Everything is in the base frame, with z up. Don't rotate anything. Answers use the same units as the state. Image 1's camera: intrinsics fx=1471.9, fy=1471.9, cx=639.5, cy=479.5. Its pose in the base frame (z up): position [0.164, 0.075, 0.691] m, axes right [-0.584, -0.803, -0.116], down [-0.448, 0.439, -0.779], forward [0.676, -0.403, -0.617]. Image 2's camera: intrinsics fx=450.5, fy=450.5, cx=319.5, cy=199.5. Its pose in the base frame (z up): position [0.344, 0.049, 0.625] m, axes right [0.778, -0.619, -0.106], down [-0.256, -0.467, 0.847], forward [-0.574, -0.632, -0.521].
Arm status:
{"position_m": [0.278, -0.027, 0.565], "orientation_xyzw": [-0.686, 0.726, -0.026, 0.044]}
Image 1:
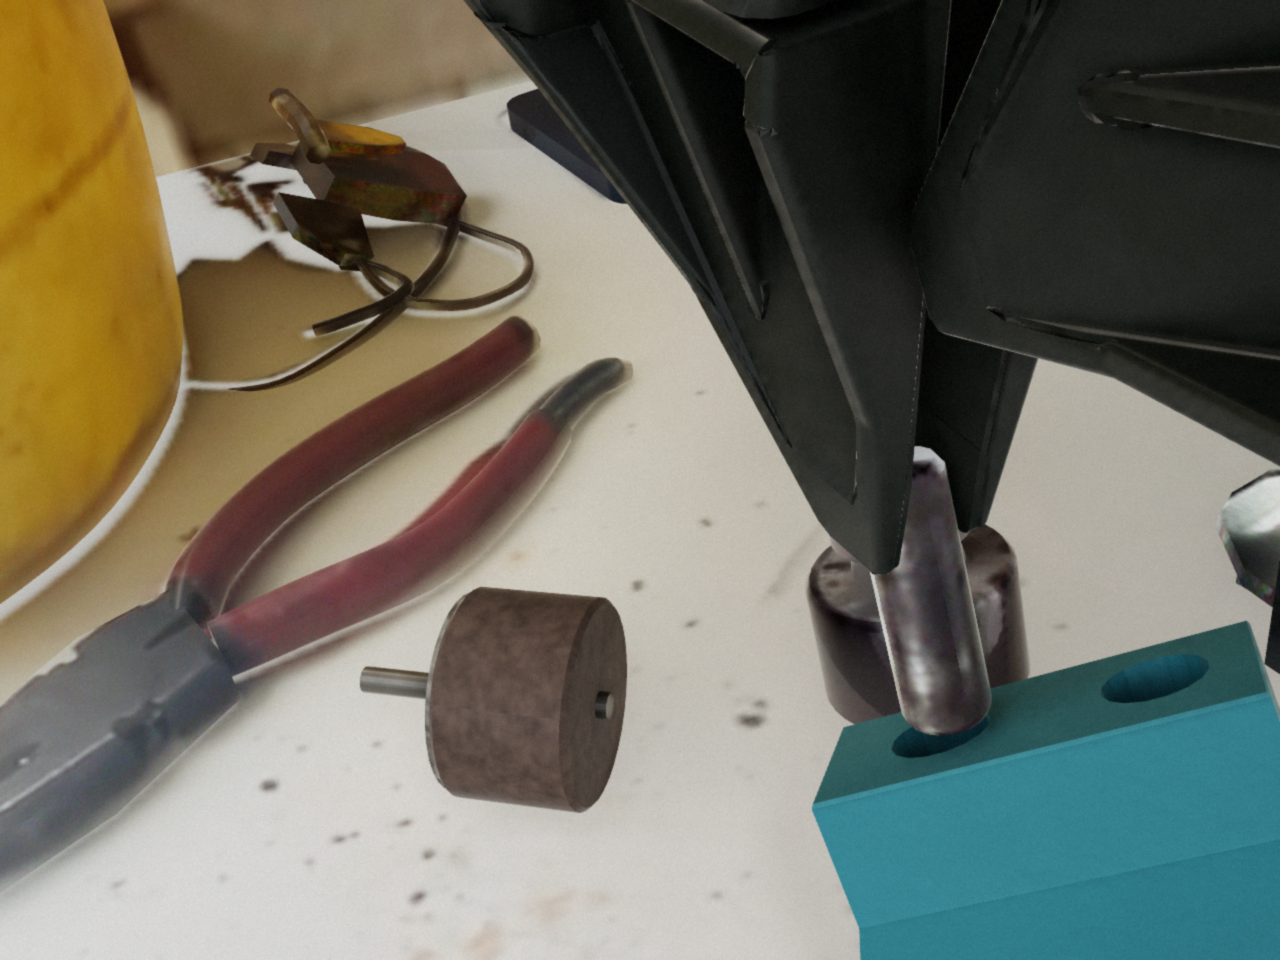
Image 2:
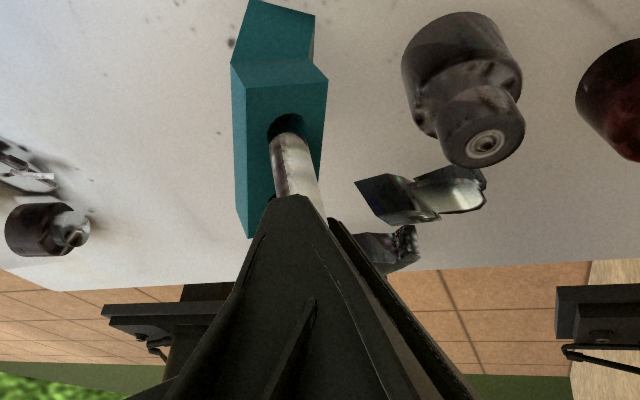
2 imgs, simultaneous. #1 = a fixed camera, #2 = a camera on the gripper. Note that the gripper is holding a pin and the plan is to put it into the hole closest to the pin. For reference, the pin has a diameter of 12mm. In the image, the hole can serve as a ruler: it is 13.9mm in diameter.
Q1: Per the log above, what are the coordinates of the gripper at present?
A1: [0.278, -0.027, 0.565]
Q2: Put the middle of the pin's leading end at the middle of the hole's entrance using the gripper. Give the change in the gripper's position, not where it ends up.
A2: [0.000, 0.001, -0.003]
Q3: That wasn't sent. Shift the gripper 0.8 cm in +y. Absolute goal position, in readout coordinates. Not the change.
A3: [0.278, -0.019, 0.565]
